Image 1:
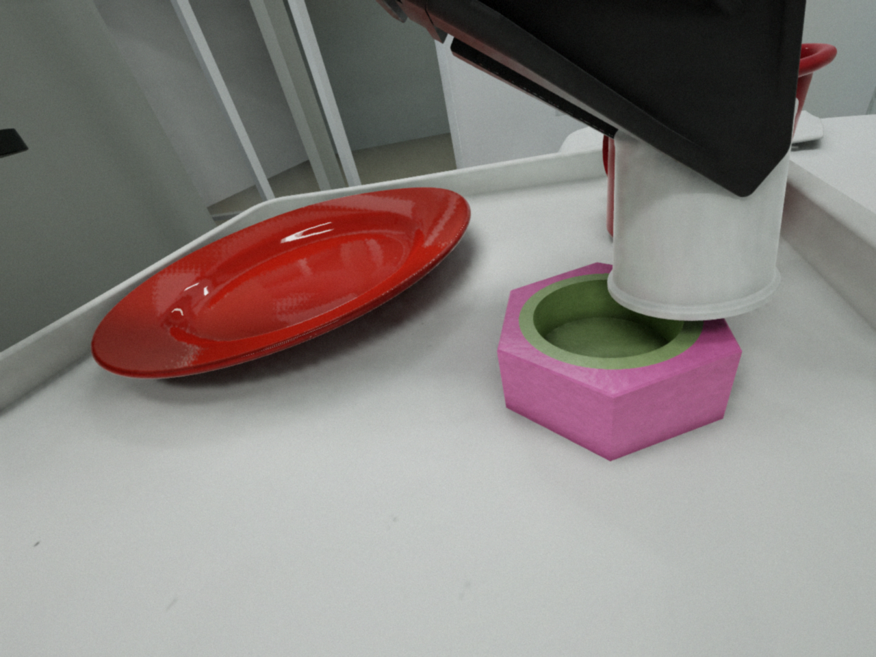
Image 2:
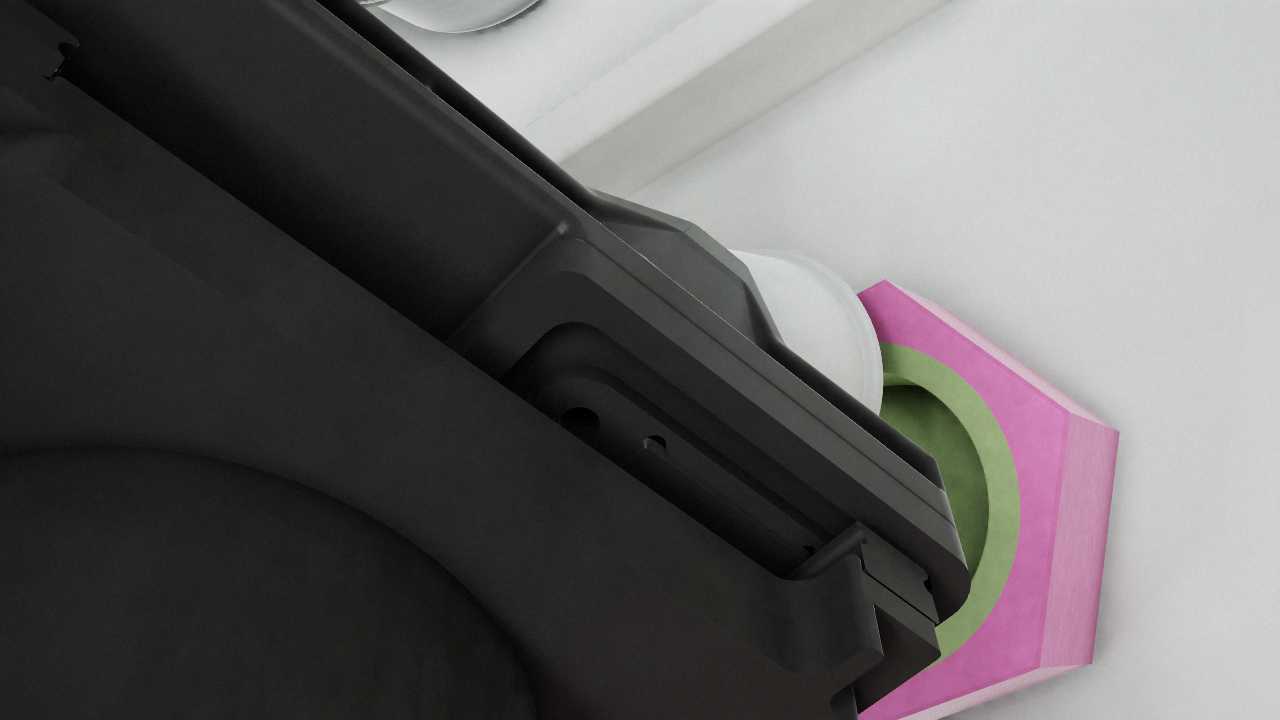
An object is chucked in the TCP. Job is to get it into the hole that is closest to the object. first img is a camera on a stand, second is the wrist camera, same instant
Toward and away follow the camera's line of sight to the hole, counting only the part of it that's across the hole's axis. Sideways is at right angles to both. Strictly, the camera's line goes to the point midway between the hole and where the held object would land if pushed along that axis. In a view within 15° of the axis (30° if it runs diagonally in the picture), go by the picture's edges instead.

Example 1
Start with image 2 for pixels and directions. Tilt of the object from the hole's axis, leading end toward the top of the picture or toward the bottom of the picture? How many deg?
Up, 4.0°
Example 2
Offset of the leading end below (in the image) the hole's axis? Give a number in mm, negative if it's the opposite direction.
-17.2
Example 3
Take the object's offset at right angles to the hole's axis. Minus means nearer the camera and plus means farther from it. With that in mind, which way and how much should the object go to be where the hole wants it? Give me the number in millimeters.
-17.7 mm
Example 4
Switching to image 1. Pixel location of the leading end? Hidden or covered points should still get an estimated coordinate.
[685, 282]
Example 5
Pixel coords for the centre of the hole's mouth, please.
[603, 313]
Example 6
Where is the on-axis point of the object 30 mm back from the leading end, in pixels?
[692, 187]
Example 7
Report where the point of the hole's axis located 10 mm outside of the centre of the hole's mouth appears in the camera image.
[604, 288]
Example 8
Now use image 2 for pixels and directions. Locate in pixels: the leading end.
[761, 384]
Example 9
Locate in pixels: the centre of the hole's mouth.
[852, 509]
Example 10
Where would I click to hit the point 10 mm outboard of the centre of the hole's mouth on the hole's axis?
[825, 505]
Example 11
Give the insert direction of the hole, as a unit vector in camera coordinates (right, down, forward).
[0.56, 0.15, 0.81]
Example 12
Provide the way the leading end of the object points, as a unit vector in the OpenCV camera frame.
[0.57, 0.08, 0.82]
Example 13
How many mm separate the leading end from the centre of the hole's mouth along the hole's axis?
8.0 mm
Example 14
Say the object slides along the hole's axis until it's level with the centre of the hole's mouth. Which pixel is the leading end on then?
[783, 390]
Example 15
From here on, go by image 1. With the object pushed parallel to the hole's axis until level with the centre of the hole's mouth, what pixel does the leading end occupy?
[682, 303]
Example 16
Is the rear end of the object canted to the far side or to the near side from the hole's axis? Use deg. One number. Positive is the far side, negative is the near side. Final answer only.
+1.4
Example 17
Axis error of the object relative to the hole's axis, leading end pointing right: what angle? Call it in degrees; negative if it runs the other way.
+3.7
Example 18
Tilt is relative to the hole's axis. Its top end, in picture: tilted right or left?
left
